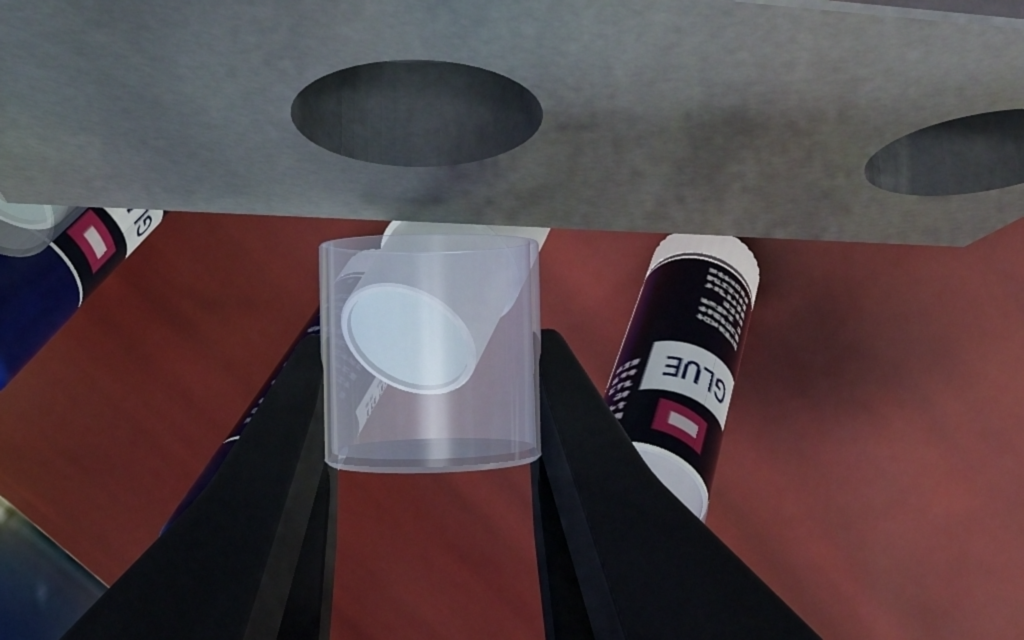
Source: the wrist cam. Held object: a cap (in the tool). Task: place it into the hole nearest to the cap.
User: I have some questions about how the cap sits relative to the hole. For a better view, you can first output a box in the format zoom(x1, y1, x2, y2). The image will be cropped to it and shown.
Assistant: zoom(140, 0, 750, 610)
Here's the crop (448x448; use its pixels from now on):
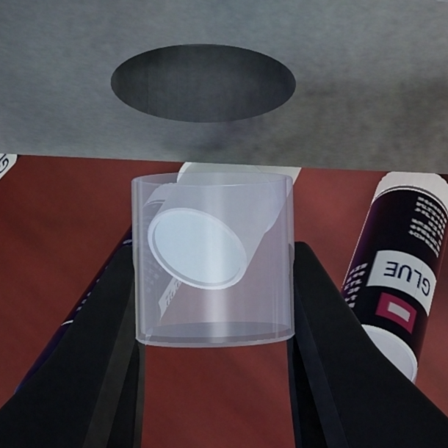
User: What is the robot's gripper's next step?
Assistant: Swing the cap's tail end 13° toward the camera, pivoting on its leading end. Move the cap 0.1 cm left and 1.5 cm toward the camera. Then slide it straight in.
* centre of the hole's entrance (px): (204, 87)
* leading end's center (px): (212, 179)
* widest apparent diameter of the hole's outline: 185 px
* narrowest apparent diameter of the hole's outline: 78 px
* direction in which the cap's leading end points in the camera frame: [-0.02, -1.00, 0.01]
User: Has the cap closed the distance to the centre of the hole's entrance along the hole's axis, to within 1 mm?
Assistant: no
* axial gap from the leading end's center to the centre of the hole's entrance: 0.8 cm
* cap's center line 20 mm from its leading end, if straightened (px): (213, 305)
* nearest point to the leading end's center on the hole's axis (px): (204, 144)
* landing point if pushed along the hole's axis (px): (212, 128)
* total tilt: 13°
